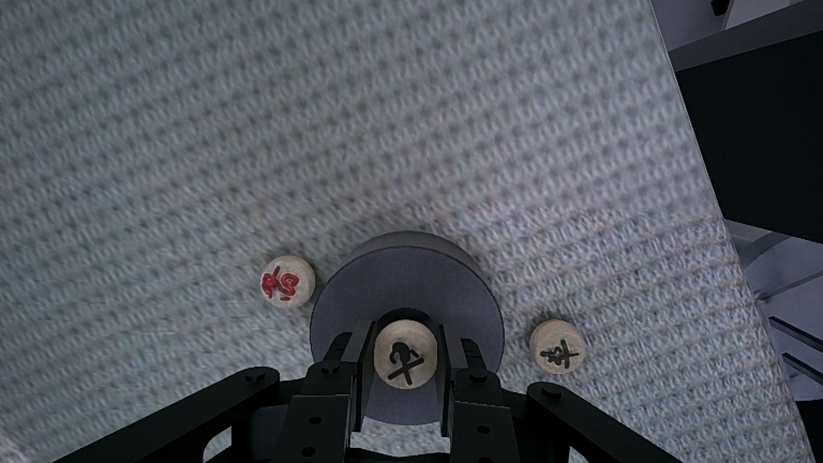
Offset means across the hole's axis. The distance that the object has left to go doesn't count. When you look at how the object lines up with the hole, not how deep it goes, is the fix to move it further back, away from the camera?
Yes
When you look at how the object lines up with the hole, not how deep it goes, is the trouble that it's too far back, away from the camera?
No
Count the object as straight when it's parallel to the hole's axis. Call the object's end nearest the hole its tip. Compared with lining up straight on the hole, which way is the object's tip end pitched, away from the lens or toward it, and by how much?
Away from the lens, 4.2°
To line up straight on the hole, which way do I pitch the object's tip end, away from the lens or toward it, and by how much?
Toward the lens, 4.2°
